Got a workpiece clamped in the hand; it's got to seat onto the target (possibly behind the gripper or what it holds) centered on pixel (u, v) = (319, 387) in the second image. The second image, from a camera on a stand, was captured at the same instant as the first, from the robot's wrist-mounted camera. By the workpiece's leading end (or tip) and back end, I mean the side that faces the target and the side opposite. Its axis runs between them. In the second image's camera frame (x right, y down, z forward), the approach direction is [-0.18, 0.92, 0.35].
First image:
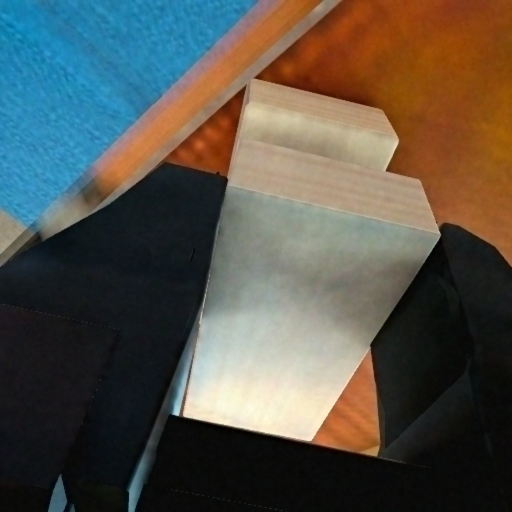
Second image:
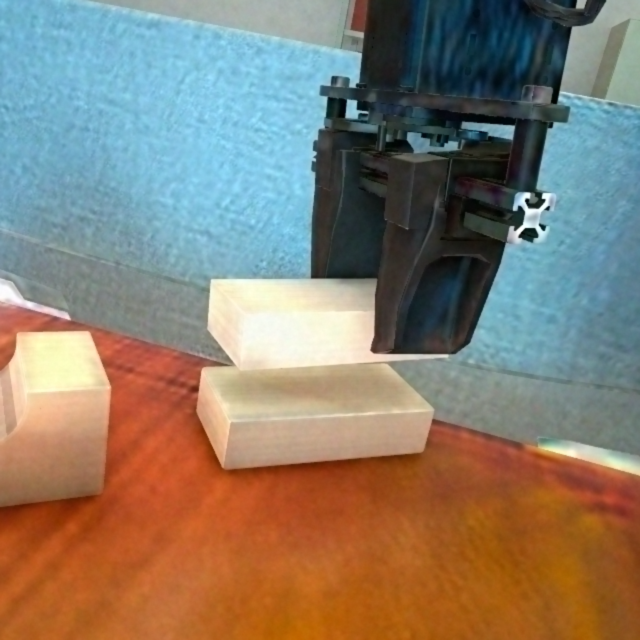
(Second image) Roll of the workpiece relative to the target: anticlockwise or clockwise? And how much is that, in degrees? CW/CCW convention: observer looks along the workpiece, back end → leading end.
1 degree anticlockwise

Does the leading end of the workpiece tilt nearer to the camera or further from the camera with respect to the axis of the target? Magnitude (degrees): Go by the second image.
2 degrees nearer

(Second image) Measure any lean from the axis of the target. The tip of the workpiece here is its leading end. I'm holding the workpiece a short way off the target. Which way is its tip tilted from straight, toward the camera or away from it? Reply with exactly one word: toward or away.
toward

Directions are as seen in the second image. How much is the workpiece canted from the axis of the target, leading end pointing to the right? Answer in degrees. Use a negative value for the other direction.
4

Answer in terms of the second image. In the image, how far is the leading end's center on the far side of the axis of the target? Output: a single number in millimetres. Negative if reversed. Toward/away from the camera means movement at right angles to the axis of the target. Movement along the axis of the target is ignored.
0.1
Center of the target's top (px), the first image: [282, 248]
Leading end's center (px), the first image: [283, 290]
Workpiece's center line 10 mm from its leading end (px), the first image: [281, 328]
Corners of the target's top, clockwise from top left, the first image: [244, 100], [403, 137], [306, 344], [196, 326]
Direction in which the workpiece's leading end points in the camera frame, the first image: [0.09, -0.65, 0.76]
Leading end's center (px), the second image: [328, 343]
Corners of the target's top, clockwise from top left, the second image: [199, 365], [387, 361], [438, 410], [229, 421]
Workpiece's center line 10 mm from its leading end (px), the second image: [332, 309]
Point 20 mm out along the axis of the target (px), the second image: [332, 323]
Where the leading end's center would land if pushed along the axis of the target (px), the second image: [319, 387]
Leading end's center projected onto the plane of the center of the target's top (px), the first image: [281, 248]

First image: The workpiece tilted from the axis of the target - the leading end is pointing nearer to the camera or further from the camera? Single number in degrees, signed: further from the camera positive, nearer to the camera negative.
-1

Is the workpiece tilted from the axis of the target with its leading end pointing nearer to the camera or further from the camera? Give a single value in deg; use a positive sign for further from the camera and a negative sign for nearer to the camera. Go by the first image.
-1
